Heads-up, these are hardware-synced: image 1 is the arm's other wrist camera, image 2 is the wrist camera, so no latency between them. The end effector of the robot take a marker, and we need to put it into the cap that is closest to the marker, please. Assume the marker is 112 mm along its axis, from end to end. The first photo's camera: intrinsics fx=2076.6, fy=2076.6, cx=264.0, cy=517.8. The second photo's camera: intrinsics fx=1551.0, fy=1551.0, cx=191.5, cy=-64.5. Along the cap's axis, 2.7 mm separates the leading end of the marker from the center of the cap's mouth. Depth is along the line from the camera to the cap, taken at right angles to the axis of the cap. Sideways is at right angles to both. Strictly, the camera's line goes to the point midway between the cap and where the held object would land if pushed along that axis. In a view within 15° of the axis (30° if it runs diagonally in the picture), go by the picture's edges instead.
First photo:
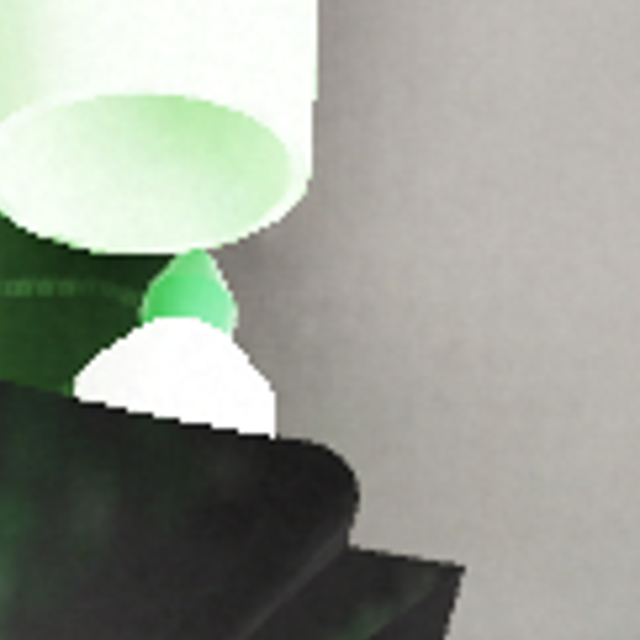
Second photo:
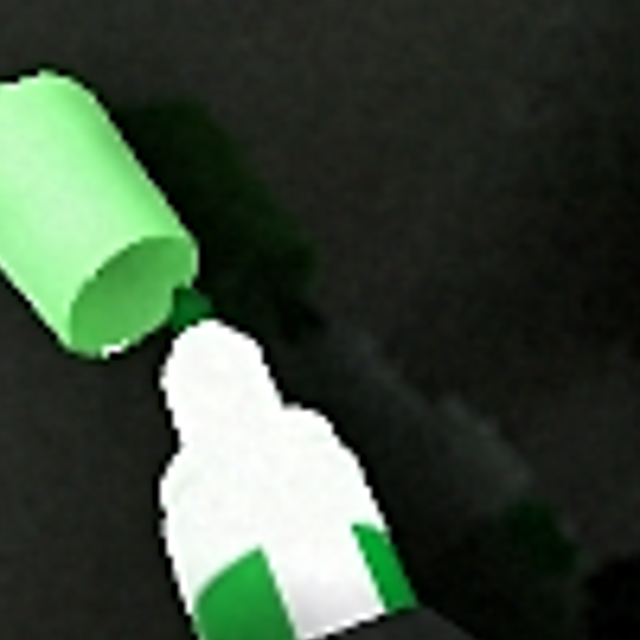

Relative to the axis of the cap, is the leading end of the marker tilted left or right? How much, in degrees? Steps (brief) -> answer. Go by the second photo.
Leading end at (181, 288)
30 mm back along its center line: (291, 579)
If it were straight, that would be at (377, 534)
The difference has a component of 95.7 px left
At about 12.36 px/mm, that's 95.7 / 12.36 = 7.7 mm
Its rear end leans asin(7.7 / 30) = 15° that way, so its leading end points right
=> 15 degrees right
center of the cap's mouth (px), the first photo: (144, 175)
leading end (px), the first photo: (196, 258)
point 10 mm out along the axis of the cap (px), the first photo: (145, 367)
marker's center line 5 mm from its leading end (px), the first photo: (184, 338)
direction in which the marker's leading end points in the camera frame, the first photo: [0.09, -0.81, 0.58]
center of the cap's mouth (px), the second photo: (131, 294)
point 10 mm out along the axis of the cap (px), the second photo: (188, 368)
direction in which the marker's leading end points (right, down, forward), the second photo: [-0.30, -0.63, 0.72]
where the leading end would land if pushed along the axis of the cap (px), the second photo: (165, 269)
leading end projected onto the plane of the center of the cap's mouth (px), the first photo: (195, 209)
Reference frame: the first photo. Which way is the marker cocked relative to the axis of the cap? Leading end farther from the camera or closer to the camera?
farther
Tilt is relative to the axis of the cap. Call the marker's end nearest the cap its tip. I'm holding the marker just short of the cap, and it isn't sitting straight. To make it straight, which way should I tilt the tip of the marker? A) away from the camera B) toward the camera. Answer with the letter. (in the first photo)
B
